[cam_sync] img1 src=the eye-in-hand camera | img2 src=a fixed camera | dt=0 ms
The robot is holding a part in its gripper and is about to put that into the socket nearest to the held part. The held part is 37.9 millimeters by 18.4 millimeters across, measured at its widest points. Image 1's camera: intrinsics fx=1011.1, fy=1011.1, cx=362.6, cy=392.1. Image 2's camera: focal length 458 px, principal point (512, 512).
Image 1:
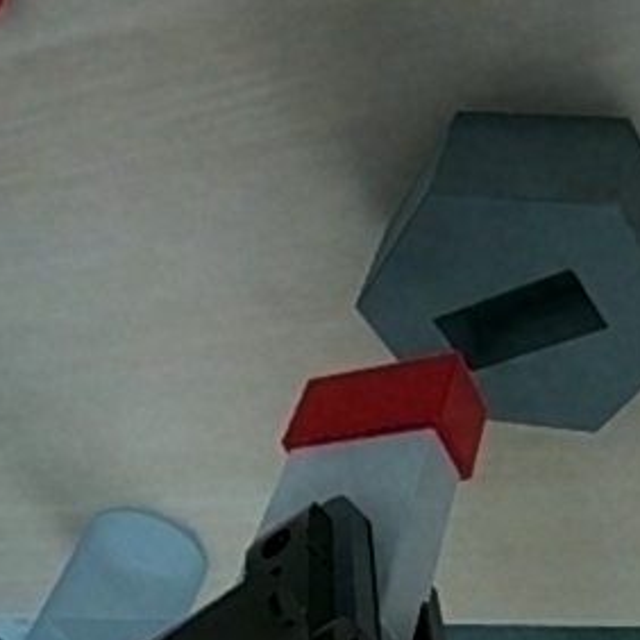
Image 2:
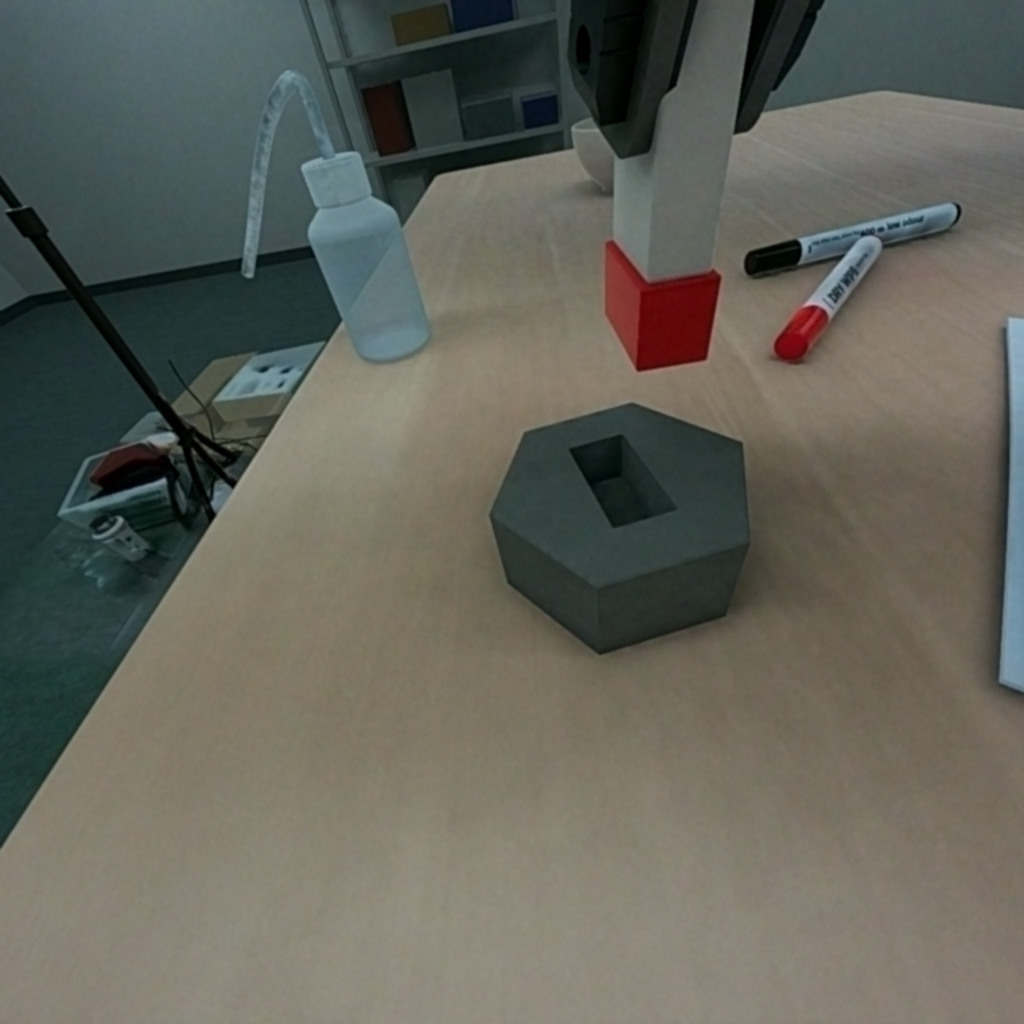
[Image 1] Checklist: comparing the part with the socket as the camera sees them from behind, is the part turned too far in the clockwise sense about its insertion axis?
Yes
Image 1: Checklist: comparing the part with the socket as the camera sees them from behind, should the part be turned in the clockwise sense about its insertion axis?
No
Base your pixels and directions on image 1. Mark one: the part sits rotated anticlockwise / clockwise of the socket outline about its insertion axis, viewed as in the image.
clockwise
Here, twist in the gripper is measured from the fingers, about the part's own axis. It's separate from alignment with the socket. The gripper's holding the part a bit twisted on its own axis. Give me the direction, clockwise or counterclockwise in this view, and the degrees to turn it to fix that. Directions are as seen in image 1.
Counterclockwise, 13°
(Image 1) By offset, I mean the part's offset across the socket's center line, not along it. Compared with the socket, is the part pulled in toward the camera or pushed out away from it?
Pulled in
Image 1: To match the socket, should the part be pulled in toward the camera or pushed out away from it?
Pushed out
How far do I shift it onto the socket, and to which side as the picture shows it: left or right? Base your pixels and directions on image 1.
23.0 mm to the right
